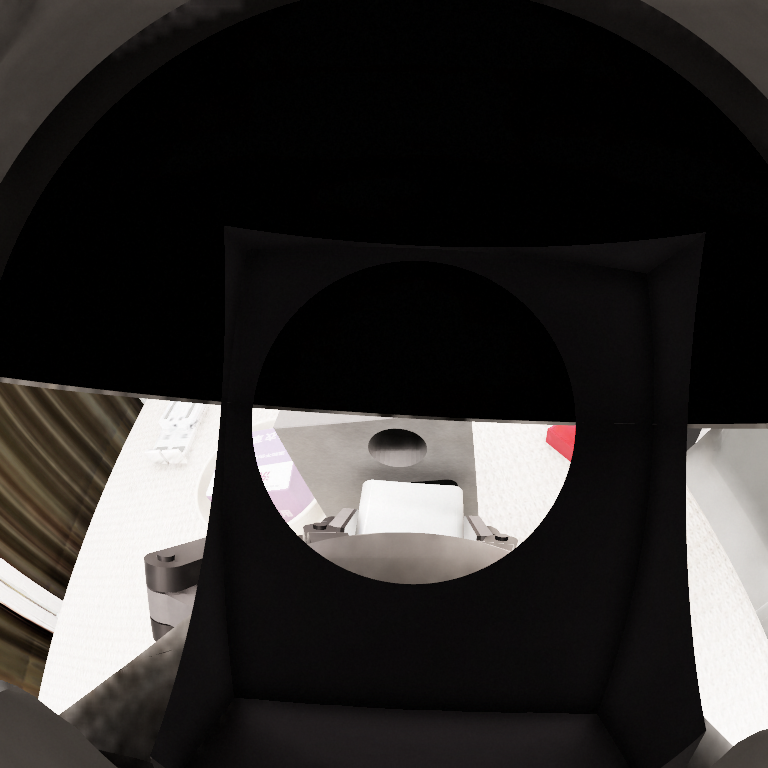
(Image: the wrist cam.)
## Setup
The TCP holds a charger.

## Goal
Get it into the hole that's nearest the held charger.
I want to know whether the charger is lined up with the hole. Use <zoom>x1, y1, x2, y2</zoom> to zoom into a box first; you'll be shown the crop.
<zoom>340, 390, 550, 600</zoom>
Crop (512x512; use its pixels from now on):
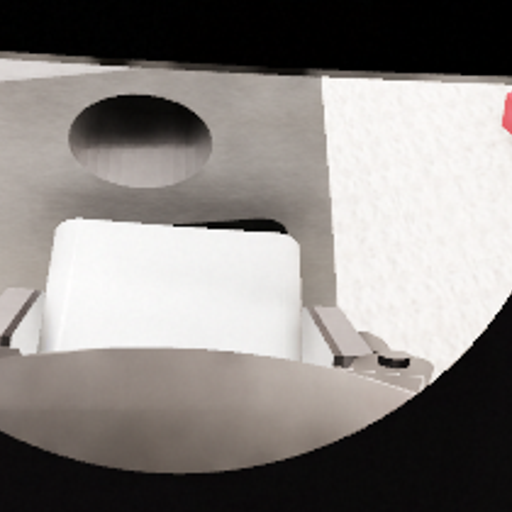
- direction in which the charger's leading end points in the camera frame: [0.10, -0.66, 0.75]

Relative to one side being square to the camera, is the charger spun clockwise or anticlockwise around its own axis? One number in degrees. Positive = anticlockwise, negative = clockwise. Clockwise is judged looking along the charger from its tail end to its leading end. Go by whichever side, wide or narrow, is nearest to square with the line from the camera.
-1.9
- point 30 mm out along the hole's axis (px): (168, 383)
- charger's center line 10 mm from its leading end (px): (172, 301)
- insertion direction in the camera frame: [0.09, -0.64, 0.76]
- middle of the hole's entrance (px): (175, 260)

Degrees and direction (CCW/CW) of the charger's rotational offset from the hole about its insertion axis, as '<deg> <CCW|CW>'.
13.3 CW
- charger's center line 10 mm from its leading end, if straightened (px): (172, 301)

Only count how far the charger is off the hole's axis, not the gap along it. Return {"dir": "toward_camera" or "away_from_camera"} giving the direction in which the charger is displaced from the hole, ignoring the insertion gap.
{"dir": "toward_camera"}

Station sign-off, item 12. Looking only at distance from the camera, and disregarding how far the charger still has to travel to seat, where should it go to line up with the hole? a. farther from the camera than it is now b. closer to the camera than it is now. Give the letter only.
a
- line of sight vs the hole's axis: 56.5°

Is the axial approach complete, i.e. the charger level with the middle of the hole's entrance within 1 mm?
no
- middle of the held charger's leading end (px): (175, 260)
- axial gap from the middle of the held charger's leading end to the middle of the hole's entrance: 6.2 mm
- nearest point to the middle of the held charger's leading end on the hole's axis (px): (173, 284)
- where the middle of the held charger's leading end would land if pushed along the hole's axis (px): (176, 236)
